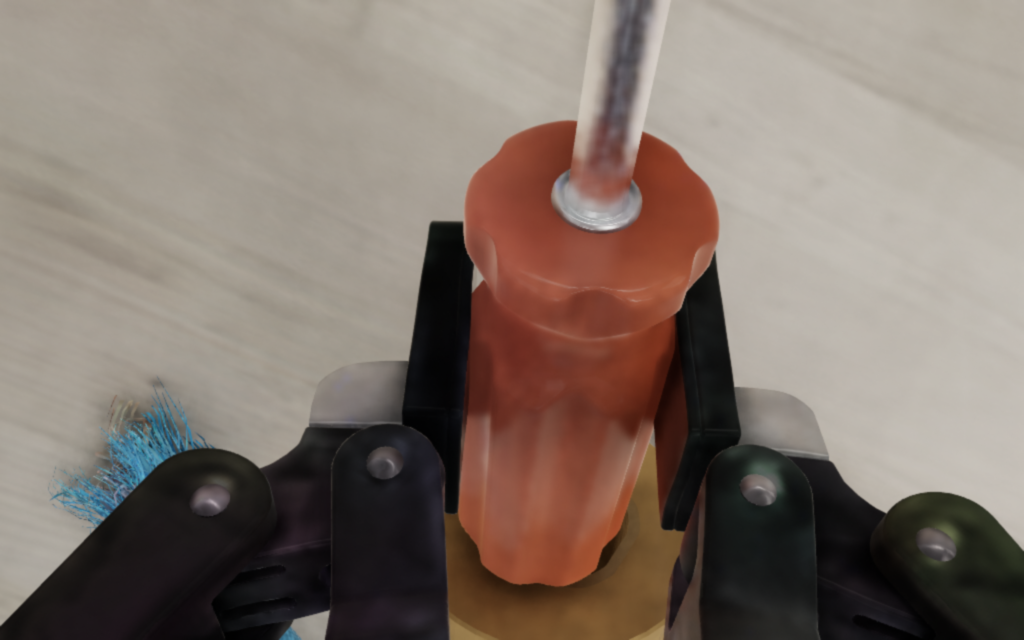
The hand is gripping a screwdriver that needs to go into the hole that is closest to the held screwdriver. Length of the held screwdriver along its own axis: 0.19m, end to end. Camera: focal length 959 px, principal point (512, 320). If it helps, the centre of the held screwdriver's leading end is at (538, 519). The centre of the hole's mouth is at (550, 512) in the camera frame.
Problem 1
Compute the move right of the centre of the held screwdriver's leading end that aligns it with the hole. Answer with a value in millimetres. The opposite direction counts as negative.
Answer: 2

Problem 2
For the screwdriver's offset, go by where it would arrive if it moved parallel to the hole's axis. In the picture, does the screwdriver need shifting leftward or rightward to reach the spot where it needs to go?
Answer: It needs shifting rightward.

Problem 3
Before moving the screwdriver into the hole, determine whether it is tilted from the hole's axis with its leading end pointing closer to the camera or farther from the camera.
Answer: Farther

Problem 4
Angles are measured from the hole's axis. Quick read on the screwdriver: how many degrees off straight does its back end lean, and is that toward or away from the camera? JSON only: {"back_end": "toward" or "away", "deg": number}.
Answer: {"back_end": "toward", "deg": 13}

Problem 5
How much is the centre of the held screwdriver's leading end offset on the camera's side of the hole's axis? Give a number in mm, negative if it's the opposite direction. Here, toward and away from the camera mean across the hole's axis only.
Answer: 7

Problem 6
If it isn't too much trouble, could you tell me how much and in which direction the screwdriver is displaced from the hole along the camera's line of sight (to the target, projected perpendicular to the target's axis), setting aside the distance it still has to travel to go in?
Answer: 7 mm toward the camera
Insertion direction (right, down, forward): [-0.10, 0.76, 0.64]
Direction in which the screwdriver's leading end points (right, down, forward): [-0.05, 0.60, 0.80]
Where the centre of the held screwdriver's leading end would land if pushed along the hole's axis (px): (535, 538)
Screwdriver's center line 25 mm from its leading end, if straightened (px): (556, 426)
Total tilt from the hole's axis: 13 degrees
